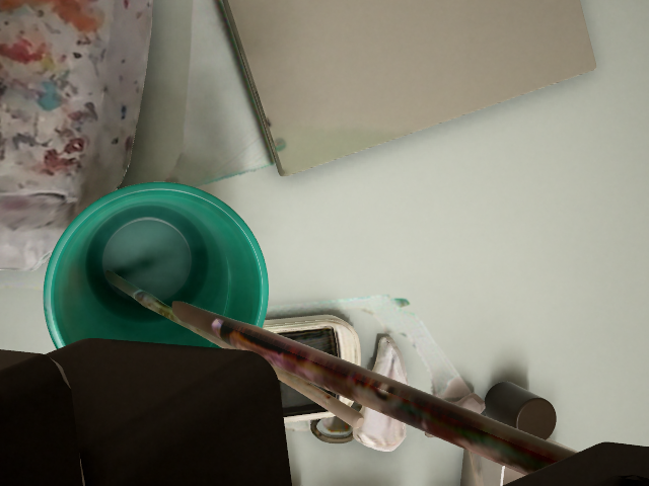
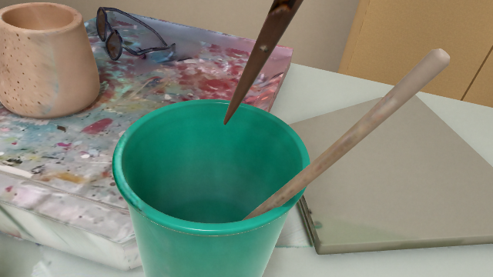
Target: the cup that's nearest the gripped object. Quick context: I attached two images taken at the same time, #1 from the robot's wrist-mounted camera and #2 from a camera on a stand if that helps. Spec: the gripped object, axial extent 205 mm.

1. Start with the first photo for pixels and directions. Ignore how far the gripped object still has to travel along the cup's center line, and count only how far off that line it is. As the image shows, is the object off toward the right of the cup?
Yes
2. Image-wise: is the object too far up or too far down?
Too far down
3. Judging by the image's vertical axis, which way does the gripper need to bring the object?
Up
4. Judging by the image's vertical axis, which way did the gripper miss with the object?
Down
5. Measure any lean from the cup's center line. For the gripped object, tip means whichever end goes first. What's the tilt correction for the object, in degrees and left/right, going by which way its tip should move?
18° right
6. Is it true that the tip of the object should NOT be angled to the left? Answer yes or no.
yes
